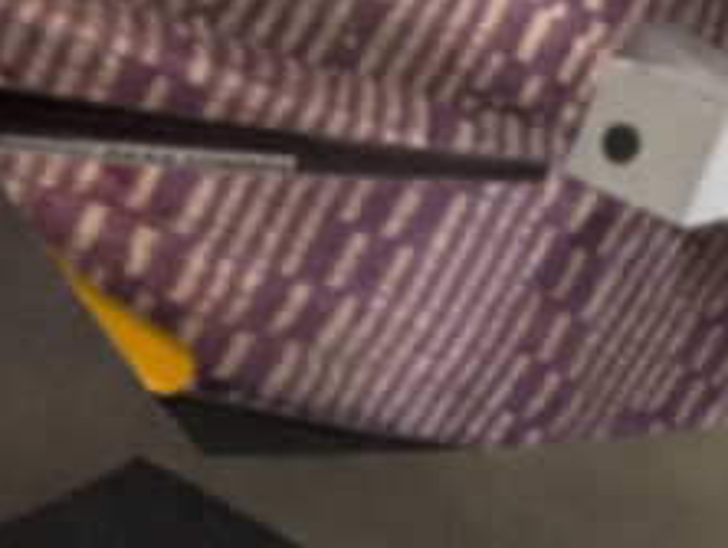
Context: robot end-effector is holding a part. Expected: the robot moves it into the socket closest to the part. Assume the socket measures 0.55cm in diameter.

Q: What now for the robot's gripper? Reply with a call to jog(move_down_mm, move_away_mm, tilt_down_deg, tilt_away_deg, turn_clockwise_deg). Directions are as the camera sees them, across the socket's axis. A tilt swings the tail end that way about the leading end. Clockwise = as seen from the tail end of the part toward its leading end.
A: jog(-3.7, -7.2, 3, -6, 0)

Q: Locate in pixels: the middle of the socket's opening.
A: [620, 143]

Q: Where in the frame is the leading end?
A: [542, 171]

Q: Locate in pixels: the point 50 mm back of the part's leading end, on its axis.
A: [307, 154]

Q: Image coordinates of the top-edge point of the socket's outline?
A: [620, 124]

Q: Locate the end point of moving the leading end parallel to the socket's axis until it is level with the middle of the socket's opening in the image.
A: [575, 170]
